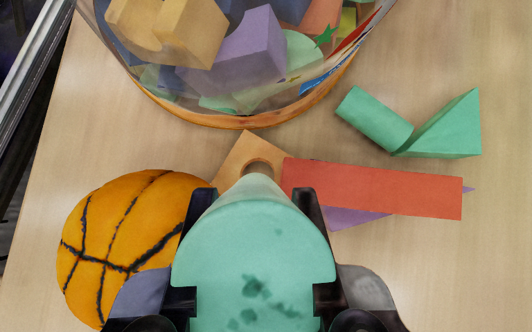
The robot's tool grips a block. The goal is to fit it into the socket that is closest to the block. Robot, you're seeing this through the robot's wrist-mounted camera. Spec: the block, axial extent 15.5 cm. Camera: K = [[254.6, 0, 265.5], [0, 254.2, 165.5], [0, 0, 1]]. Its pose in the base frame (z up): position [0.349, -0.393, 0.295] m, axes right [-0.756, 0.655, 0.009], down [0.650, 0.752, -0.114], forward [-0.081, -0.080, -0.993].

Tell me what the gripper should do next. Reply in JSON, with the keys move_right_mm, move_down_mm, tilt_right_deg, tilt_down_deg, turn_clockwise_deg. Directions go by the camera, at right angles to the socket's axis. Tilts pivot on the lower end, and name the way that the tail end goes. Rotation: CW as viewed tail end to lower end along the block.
{"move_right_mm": 0.7, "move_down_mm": -18.9, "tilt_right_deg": -2, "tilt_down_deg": -7, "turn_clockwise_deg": 0}
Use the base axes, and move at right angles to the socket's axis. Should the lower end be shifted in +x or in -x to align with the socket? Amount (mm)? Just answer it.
-x, 12.9 mm
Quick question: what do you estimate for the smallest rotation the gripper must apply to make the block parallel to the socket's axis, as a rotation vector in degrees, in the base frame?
[6, -3, 0]
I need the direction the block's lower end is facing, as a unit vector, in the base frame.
[-0.06, -0.11, -0.99]
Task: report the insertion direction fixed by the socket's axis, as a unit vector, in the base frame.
[0.00, 0.00, -1.00]
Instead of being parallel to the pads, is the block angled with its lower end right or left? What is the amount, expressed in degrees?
0°
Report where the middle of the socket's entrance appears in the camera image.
[258, 176]
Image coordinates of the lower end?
[255, 194]
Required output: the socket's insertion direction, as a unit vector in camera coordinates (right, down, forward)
[-0.01, 0.11, 0.99]
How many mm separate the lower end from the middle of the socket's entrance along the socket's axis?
Can't tell exactly from nearly end-on: probably 41 to 68 mm. A side view would help.
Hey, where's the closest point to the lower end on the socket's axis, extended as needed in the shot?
[256, 172]
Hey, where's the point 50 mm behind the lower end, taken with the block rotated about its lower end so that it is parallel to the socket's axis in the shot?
[253, 194]
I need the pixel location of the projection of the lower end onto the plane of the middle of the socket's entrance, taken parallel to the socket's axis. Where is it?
[257, 194]
